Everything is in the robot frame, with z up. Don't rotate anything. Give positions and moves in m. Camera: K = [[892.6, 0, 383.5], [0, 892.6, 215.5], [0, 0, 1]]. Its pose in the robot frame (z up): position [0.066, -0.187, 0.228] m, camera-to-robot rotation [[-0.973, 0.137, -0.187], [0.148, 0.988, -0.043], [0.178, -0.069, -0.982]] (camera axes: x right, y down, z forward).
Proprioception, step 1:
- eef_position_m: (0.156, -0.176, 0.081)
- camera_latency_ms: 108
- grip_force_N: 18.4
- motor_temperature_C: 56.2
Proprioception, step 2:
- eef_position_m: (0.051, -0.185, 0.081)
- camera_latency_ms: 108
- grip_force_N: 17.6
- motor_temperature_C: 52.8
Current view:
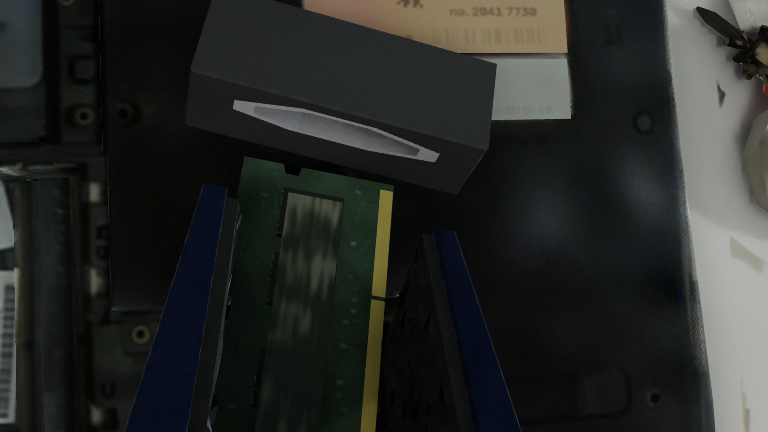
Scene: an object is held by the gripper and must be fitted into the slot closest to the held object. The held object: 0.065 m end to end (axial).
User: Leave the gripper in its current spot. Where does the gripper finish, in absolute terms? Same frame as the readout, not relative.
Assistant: (0.051, -0.185, 0.081)
